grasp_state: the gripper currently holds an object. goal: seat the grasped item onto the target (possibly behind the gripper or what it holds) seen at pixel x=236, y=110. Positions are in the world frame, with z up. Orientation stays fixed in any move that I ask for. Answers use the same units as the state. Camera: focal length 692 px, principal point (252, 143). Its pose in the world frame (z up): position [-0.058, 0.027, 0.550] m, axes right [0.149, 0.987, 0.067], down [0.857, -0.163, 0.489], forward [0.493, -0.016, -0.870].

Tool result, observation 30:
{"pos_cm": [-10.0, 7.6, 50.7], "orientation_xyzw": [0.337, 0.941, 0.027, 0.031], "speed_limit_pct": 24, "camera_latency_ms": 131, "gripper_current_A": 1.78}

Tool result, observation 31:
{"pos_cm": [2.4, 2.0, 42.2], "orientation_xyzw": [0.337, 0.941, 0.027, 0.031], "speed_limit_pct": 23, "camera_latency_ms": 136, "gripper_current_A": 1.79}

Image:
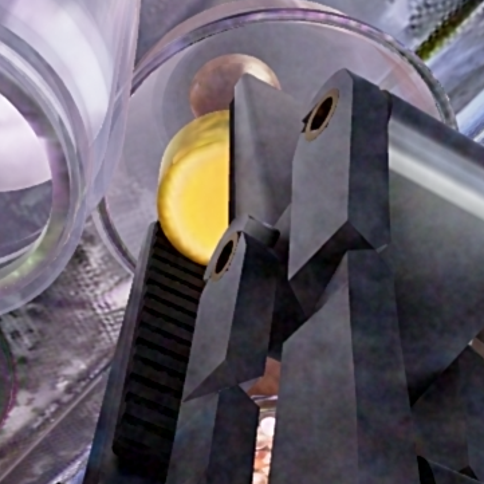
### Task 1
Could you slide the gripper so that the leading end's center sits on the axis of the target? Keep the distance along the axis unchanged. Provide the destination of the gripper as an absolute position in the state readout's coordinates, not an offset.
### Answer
[2.4, 2.3, 42.2]
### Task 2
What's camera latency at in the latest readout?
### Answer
136 ms
